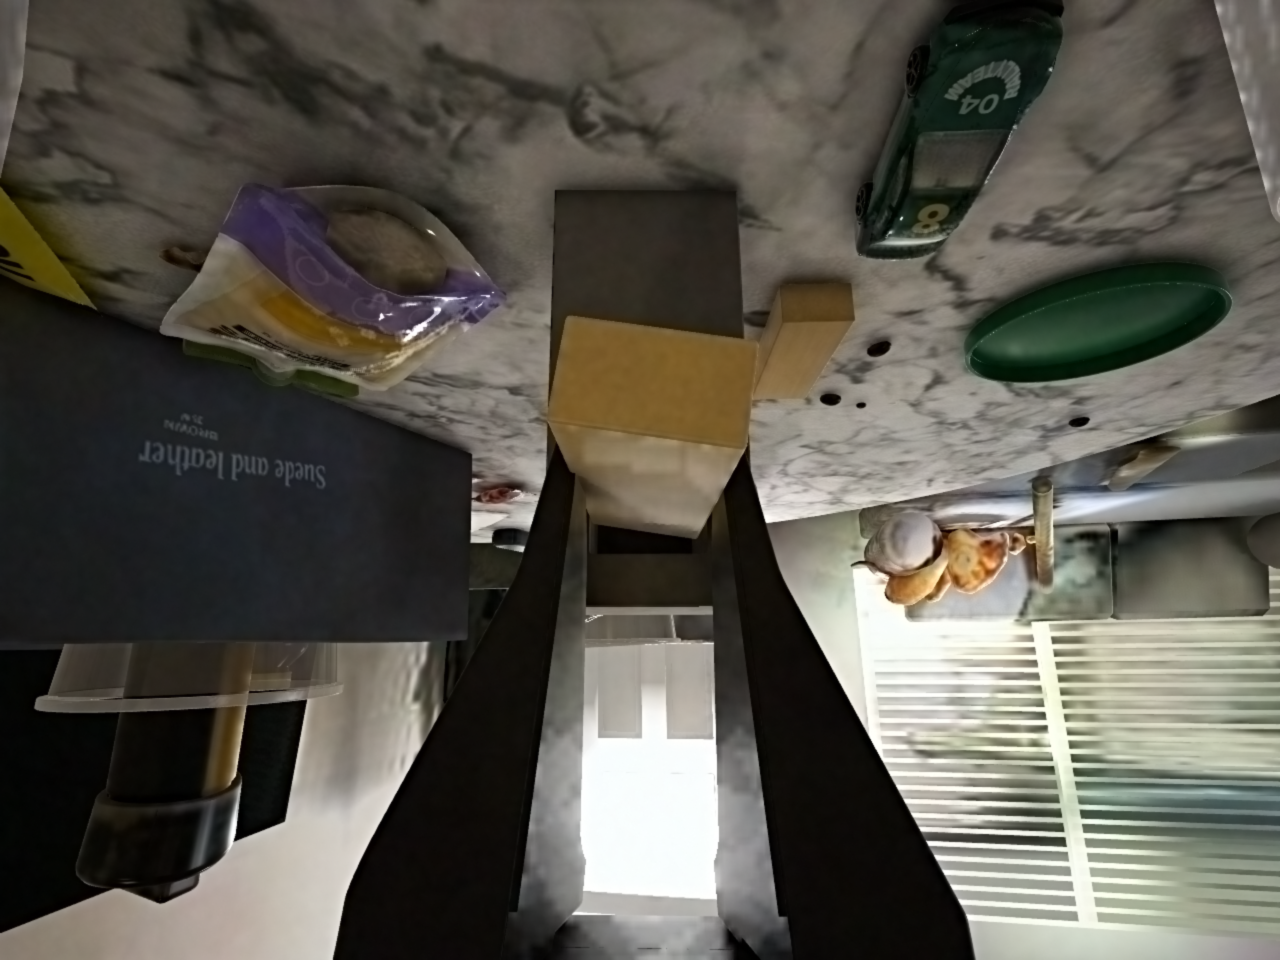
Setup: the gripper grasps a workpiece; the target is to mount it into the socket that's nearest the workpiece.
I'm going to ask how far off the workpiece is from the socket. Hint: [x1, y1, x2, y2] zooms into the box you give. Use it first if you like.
[510, 300, 830, 620]
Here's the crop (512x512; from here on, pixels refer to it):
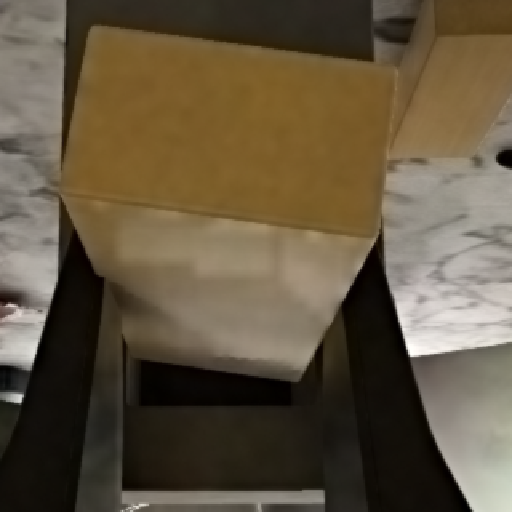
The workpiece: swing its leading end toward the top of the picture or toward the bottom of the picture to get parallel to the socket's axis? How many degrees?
0°
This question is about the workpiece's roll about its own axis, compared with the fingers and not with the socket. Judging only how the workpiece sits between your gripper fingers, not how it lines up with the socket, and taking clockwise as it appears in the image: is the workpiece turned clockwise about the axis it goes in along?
Yes
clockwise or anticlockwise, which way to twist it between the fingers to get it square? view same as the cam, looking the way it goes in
anticlockwise
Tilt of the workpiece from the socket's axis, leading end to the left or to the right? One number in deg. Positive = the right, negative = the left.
1
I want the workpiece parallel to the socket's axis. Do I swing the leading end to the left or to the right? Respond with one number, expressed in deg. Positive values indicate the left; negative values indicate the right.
1
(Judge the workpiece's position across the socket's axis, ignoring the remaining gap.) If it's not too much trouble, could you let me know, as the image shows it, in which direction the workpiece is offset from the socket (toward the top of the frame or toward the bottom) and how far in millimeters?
Toward the top of the frame, 3 mm
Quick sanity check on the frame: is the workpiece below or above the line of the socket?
Above
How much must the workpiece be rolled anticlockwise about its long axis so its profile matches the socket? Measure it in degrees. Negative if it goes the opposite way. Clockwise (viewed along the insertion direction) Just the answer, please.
9
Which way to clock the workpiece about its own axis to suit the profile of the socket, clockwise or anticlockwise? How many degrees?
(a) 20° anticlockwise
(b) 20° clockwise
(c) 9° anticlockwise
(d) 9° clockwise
c
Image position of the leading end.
(222, 322)
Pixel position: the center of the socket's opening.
(221, 346)
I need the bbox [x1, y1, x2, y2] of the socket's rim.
[126, 288, 316, 406]
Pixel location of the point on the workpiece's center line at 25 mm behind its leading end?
(224, 281)
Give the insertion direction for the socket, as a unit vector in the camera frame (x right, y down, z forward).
[-0.01, 0.24, 0.97]
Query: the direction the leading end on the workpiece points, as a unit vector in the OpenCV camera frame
[0.01, 0.24, 0.97]
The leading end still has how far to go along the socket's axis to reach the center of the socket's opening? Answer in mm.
Unclear from nearly end-on: about 0 to 6 mm. A side view would settle it.
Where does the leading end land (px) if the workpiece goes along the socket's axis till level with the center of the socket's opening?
(222, 326)
